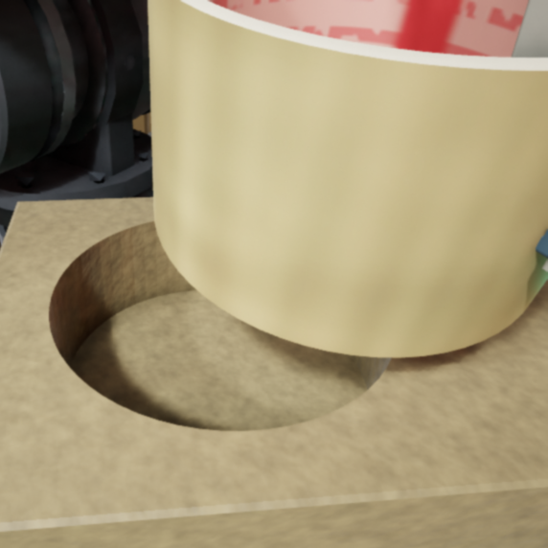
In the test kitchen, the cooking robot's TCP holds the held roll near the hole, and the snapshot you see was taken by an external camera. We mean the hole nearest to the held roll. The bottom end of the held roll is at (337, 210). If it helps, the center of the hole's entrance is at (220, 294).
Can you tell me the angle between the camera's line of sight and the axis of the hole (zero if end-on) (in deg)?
53°
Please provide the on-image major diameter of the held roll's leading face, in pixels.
391 px
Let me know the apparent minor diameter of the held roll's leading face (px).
227 px
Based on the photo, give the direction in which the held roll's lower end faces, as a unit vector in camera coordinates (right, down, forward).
[-0.01, 0.72, 0.70]
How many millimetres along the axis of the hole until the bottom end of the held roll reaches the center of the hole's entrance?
24.3 mm
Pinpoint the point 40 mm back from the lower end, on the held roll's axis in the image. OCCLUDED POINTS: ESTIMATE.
(389, 19)
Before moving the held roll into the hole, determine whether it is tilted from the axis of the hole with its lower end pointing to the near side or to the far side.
Far side
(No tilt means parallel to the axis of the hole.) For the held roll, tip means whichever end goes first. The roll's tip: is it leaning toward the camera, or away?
away
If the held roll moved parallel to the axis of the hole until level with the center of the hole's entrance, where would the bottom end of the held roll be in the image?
(319, 298)
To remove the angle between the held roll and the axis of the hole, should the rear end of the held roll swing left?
Yes
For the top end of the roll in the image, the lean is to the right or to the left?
right
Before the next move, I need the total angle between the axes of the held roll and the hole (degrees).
10°
